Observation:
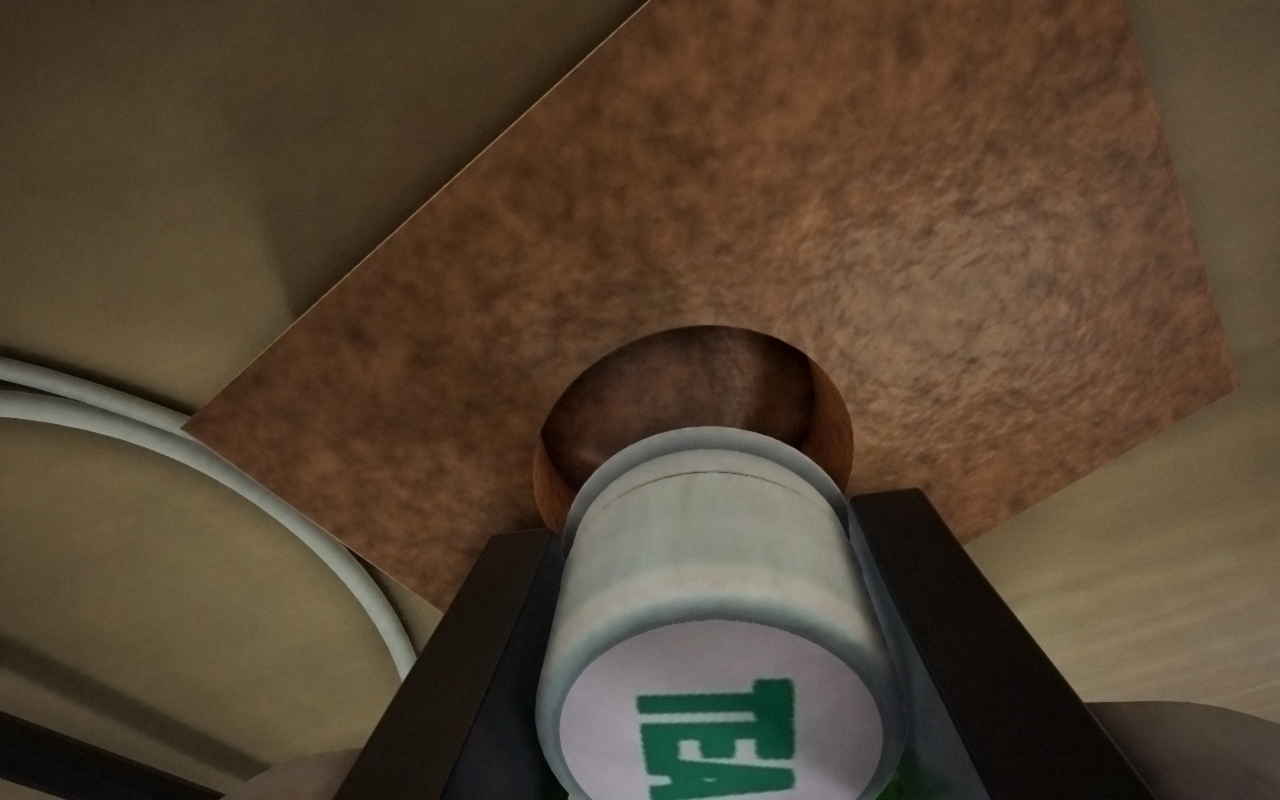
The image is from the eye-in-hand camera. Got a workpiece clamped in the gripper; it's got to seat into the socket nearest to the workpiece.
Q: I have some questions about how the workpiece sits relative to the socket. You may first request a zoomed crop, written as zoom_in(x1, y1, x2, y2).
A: zoom_in(210, 20, 990, 800)
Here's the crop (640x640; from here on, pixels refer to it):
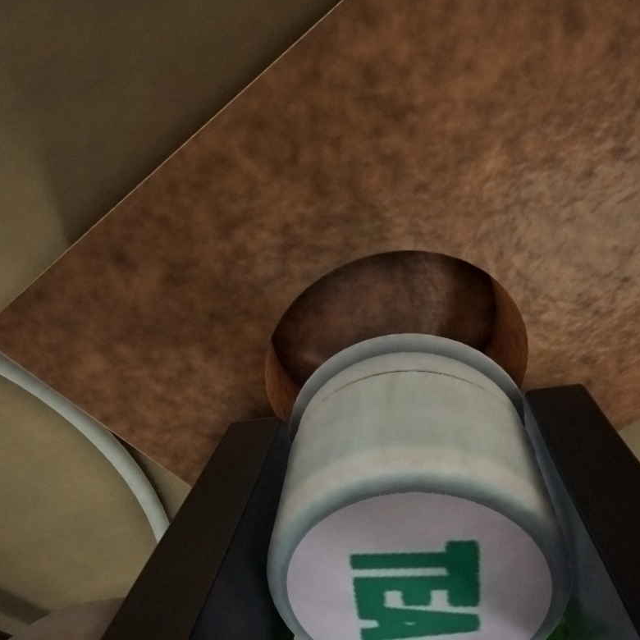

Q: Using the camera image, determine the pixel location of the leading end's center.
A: x=408, y=440

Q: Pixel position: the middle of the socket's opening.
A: x=398, y=374

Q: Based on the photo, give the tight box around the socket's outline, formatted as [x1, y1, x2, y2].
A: [264, 250, 527, 471]

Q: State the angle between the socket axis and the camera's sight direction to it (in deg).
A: 37 degrees

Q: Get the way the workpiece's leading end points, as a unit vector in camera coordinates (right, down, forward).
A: [0.06, -0.40, 0.92]

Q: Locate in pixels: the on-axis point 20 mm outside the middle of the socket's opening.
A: x=428, y=478

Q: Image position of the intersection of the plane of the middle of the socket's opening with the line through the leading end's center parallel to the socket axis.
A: x=399, y=405

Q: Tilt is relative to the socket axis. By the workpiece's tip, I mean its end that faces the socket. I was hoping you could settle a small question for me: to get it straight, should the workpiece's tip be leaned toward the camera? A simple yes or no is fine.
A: Yes

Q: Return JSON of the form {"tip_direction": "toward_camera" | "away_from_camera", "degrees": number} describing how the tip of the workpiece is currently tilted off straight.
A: {"tip_direction": "away_from_camera", "degrees": 7}

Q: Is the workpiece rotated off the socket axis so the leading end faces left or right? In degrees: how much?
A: right, 7 degrees

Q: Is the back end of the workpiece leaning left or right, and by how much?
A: Left, 7°

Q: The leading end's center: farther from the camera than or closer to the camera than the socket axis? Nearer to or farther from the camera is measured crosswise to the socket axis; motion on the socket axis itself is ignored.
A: farther

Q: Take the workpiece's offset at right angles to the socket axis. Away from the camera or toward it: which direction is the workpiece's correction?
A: Toward the camera.
